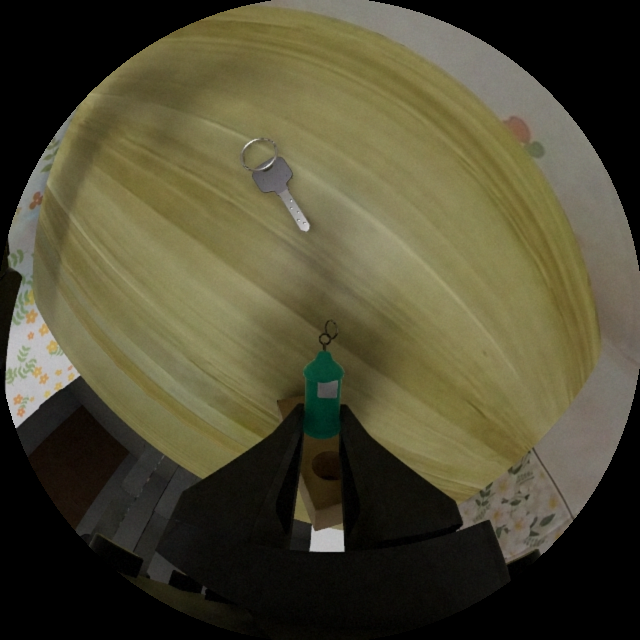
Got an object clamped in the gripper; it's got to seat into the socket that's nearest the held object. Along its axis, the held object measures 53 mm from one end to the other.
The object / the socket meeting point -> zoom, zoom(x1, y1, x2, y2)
zoom(170, 270, 450, 550)
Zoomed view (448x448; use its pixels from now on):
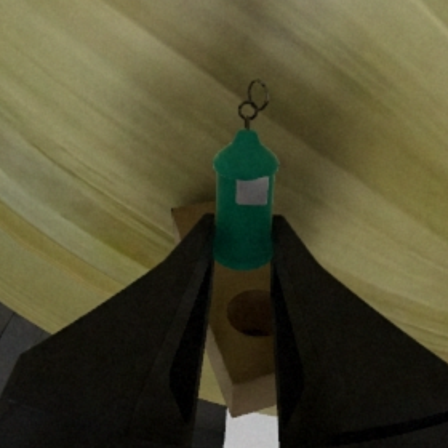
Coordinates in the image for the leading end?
(242, 251)
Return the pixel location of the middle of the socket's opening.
(257, 312)
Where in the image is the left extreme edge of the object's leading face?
(211, 249)
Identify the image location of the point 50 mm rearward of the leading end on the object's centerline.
(248, 92)
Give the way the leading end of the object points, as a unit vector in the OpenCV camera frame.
[-0.03, 0.98, 0.18]
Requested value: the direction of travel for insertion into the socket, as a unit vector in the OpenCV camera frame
[-0.03, 0.95, 0.32]
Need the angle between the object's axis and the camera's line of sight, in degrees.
52°
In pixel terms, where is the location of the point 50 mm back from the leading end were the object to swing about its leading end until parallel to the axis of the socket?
(249, 100)
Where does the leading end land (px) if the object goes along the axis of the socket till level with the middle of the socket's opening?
(239, 313)
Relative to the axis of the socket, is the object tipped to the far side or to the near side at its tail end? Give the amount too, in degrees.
Far side, 8°
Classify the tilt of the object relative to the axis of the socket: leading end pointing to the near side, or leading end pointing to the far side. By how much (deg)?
Near side, 8°
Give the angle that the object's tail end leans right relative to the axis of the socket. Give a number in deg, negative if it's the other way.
-1
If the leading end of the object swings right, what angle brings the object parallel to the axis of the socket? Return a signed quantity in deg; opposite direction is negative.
-1
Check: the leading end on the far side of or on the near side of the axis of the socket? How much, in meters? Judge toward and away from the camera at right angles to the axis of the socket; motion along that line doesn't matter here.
Near side, 0.001 m
